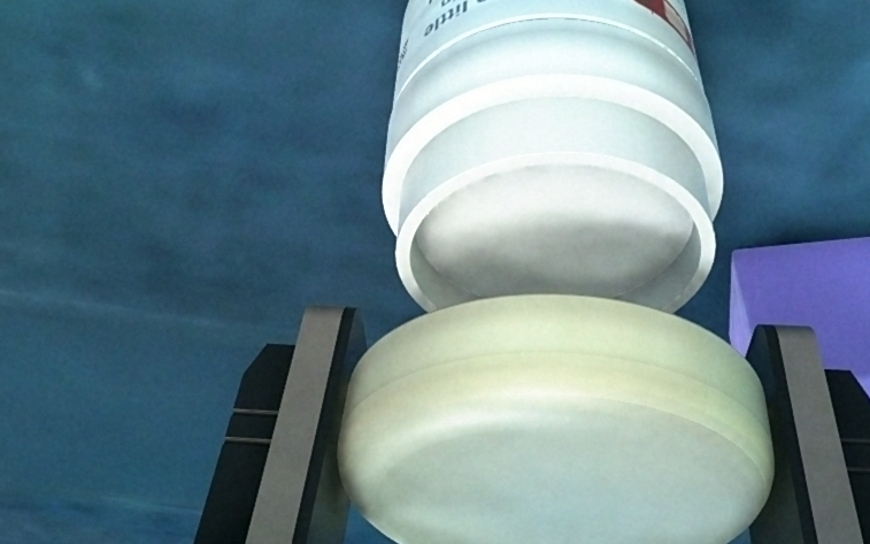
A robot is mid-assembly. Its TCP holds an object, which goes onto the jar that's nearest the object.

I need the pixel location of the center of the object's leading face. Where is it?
(554, 412)
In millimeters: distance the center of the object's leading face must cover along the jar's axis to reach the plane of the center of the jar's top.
18.0 mm
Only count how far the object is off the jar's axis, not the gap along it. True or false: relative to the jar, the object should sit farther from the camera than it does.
False
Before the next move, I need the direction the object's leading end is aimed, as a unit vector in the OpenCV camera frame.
[0.05, -0.76, 0.64]
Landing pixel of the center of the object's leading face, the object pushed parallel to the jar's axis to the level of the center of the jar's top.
(549, 302)
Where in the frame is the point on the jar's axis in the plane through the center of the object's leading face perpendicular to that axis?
(560, 376)
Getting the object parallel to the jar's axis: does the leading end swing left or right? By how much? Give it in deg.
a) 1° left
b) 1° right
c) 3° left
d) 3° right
c
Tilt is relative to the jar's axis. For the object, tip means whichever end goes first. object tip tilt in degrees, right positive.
3
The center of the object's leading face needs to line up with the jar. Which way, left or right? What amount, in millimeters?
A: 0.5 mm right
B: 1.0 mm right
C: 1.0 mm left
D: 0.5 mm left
B
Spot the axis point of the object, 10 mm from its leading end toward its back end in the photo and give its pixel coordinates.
(552, 482)
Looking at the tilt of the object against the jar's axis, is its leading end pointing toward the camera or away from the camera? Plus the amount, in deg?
away, 1°
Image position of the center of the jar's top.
(554, 262)
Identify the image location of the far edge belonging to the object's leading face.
(558, 500)
